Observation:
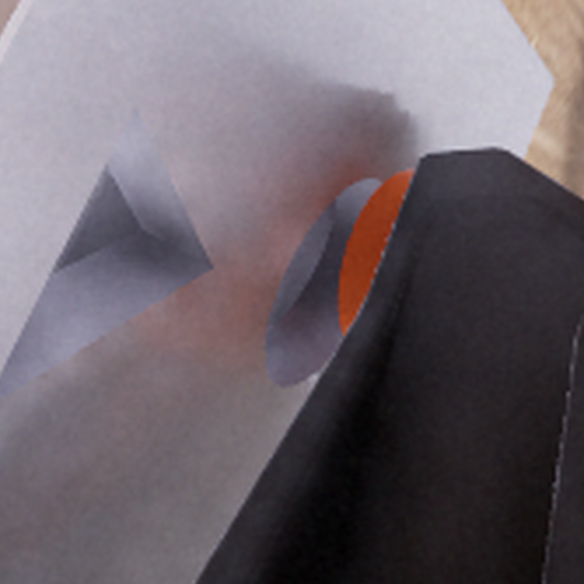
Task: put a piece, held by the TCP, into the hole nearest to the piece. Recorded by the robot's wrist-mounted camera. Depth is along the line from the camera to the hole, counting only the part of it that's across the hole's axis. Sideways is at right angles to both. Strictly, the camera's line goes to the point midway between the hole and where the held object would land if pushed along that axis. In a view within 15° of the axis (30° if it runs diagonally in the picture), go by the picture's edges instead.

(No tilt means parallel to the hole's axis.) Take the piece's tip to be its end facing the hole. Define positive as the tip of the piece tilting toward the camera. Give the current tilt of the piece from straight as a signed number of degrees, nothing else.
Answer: -12

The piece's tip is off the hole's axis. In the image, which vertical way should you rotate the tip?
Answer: Up

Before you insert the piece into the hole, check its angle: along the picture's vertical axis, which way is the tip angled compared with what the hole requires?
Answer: Down

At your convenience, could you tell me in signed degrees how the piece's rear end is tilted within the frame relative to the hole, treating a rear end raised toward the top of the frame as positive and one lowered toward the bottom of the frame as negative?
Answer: +9°

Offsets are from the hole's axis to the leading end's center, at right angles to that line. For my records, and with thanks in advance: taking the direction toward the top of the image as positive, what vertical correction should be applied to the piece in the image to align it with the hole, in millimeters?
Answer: -5.7 mm

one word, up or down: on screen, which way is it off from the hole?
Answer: up
